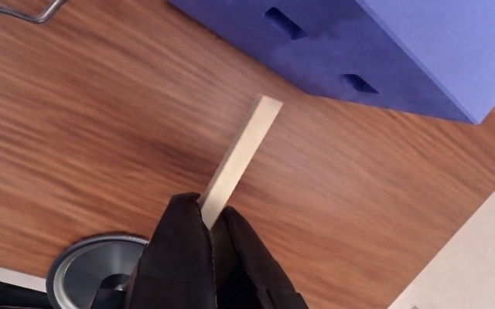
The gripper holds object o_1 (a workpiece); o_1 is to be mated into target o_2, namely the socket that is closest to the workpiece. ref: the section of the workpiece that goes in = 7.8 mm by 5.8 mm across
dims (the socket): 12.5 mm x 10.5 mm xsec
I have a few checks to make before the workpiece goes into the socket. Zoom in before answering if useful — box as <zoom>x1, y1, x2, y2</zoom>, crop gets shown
<zoom>170, 0, 420, 250</zoom>
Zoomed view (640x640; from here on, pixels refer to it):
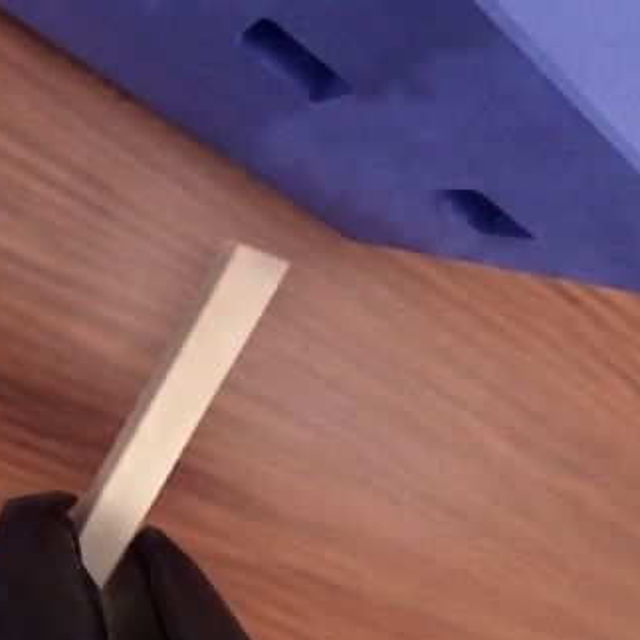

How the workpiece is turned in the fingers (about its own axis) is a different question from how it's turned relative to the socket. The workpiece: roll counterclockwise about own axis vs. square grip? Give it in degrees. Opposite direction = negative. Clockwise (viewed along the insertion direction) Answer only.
1

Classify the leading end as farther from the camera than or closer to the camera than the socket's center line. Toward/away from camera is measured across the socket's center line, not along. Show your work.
Leading end at (261, 246), socket at (292, 65)
Gap along the axis ≈ 18.2 mm
Pushed straight in, it lands at (336, 110)
Its miss has a component of 16.3 px farther from the camera
Scale that way ≈ 3.38 px/mm
Offset = 16.3 / 3.38 = 4.8 mm
So: Farther

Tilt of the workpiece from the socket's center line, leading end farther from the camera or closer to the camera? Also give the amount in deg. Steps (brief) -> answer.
Leading end at (261, 246)
30 mm back along its center line: (154, 443)
If it were straight, that would be at (153, 441)
The difference has a component of 2.2 px closer to the camera
At about 2.32 px/mm, that's 2.2 / 2.32 = 0.9 mm
Its back end leans asin(0.9 / 30) = 2° that way, so its leading end points farther from the camera
So: Farther, 2°
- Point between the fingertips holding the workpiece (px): (70, 574)
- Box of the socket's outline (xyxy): [232, 14, 357, 104]
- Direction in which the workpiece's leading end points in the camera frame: [0.47, -0.86, -0.17]
